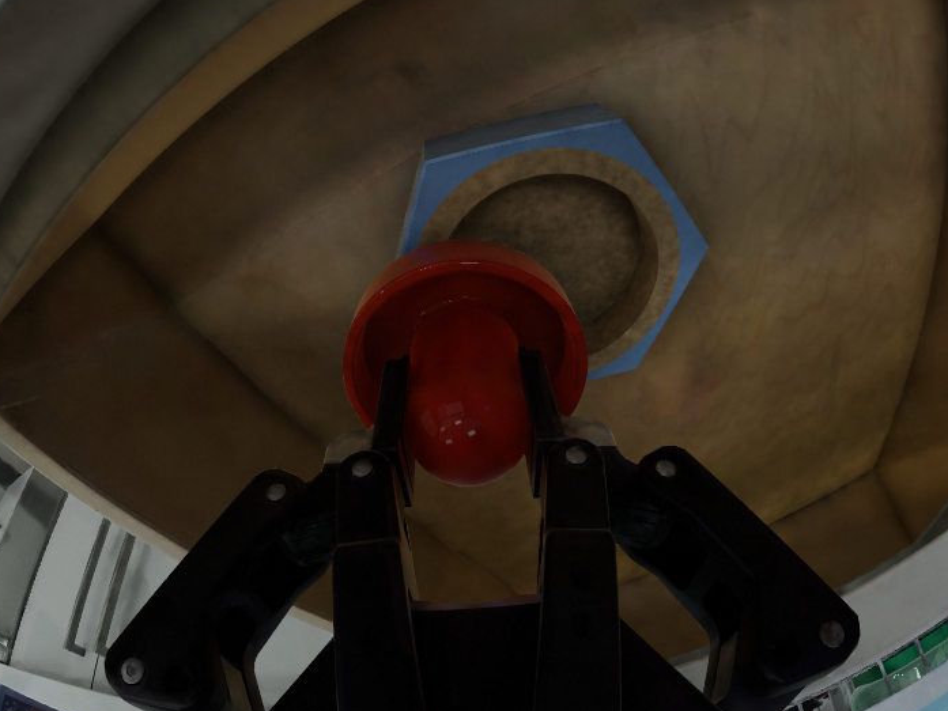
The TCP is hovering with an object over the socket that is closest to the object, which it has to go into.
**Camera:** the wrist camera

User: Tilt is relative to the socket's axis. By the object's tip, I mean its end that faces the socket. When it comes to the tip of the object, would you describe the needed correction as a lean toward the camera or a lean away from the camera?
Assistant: Toward
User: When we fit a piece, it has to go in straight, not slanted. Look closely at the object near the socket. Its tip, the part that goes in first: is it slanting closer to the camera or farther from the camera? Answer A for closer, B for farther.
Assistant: B
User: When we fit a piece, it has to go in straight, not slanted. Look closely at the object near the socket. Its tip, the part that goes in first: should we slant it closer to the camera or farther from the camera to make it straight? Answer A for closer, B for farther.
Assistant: A
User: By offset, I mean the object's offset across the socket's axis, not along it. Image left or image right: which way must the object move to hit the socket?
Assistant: Image right
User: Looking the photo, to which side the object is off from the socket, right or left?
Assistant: Left
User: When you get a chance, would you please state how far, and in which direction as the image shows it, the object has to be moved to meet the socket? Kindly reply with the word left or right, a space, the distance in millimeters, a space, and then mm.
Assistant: right 33.1 mm
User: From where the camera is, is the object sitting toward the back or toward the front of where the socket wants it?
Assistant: back
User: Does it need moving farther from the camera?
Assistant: No.
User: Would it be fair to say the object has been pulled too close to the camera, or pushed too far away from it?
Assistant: pushed
